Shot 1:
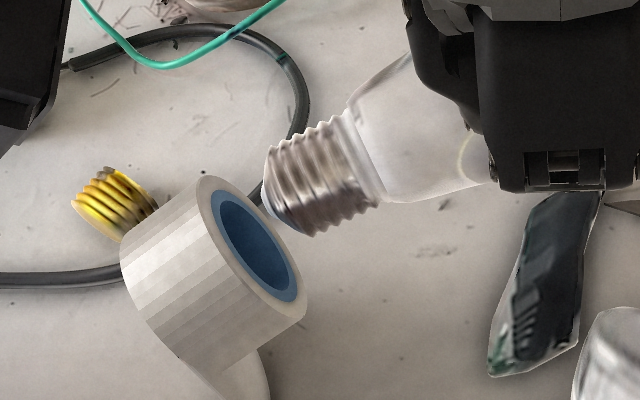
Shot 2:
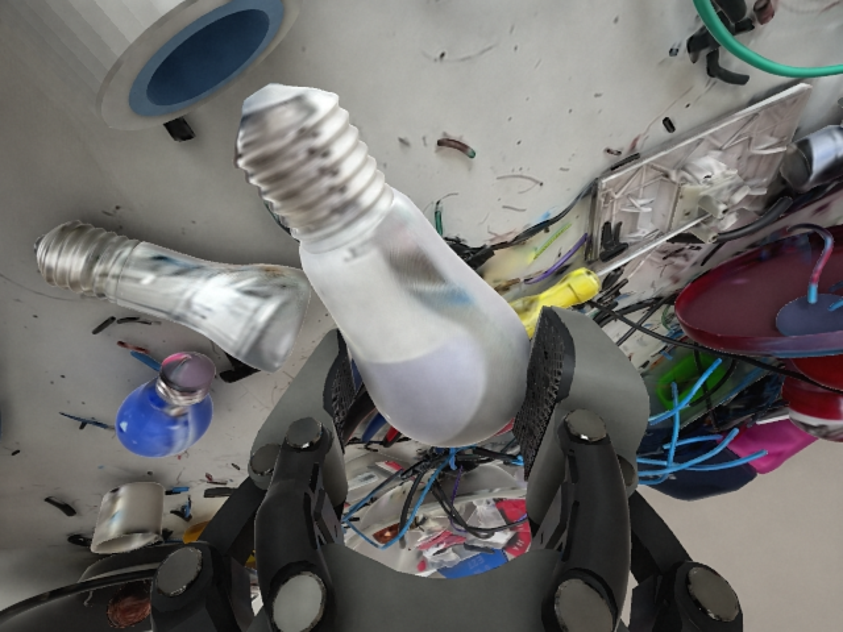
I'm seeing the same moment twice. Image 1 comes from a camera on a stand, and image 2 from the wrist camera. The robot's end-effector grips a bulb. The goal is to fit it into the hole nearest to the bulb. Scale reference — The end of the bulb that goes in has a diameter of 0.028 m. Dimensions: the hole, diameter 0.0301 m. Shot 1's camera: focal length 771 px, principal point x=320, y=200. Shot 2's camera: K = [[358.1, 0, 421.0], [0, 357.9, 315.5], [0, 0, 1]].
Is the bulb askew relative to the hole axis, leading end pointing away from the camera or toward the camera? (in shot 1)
toward
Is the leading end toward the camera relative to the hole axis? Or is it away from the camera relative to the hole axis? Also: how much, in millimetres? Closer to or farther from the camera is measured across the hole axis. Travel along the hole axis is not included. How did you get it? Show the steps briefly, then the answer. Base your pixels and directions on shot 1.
Shot 1: leading end at x=266, y=204, hole at x=255, y=244
Shot 2: leading end at x=257, y=91, hole at x=211, y=61
Let g be the gap along the axis, d the offset away from shot 1's camera, and s the offset downward in shot 1
s ≈ -7.3 mm
In shot 1 it looks 8.7 mm out along the axis: 0.95 g + 0.33 d + 0.01 s = 8.7
In shot 2 it looks 3.7 mm across the axis (right is positive): 0.78 d - 0.63 s = 3.7
Solving: g = 9.6 mm, d = -1.2 mm
Final answer: toward, 1.2 mm
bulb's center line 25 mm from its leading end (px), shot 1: x=348, y=165
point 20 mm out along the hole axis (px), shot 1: x=312, y=204
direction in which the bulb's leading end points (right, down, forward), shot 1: [-0.90, 0.42, 0.11]
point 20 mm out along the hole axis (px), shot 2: x=280, y=151
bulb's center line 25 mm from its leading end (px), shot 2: x=331, y=197
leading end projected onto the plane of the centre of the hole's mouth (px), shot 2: x=219, y=40
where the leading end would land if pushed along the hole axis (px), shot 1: x=238, y=224
